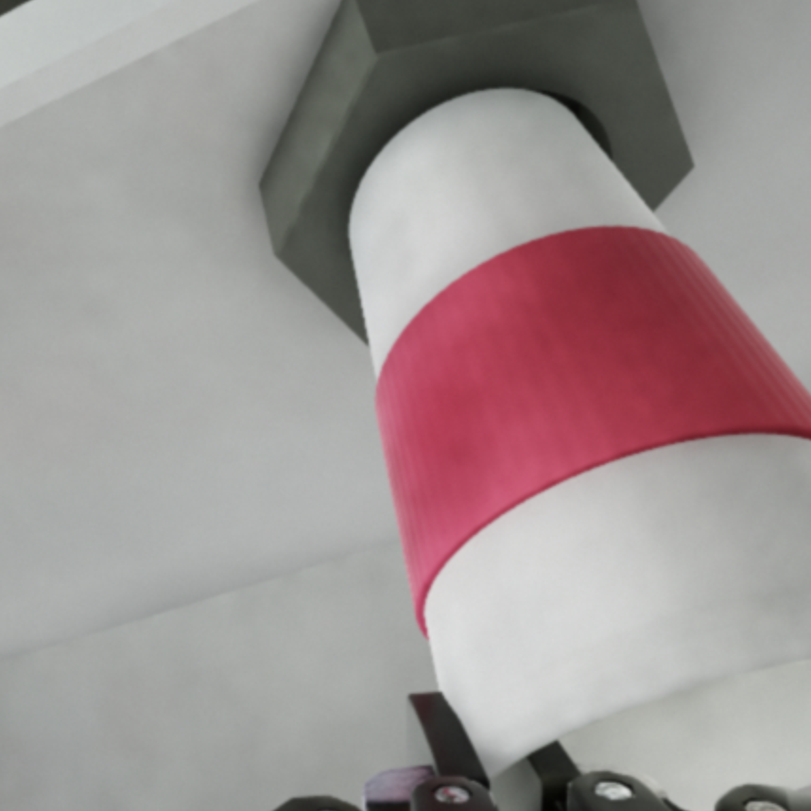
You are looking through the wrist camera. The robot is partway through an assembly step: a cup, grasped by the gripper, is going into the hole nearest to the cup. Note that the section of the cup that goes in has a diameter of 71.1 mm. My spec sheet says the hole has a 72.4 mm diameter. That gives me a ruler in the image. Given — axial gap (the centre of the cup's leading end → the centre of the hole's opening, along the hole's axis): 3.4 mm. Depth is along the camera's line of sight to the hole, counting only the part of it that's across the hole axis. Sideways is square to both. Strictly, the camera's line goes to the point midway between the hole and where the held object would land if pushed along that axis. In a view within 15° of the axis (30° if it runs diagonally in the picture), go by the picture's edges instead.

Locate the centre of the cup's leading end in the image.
(467, 208)
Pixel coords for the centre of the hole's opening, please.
(482, 212)
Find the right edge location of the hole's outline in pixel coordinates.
(610, 146)
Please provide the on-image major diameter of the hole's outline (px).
276
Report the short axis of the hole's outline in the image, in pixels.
188
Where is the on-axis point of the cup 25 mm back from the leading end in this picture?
(493, 266)
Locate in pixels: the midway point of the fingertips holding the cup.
(464, 737)
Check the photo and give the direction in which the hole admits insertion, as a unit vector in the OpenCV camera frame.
[-0.14, -0.86, 0.49]
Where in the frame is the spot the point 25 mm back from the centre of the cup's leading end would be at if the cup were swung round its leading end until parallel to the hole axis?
(492, 270)
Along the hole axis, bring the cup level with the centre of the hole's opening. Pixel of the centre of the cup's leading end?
(464, 200)
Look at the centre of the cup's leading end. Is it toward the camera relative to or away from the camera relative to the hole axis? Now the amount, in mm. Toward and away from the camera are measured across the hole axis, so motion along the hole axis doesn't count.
7.3 mm toward
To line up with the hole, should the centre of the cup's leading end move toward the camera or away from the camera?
Away
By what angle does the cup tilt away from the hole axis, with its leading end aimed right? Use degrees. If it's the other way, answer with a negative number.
-1
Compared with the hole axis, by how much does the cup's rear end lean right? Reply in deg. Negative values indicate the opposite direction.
1
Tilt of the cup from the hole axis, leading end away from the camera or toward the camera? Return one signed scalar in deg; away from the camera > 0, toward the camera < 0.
3
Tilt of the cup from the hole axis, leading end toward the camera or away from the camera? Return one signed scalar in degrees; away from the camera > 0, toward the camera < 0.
3
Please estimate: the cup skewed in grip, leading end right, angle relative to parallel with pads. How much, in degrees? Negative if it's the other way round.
-7
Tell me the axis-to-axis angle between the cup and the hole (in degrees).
4
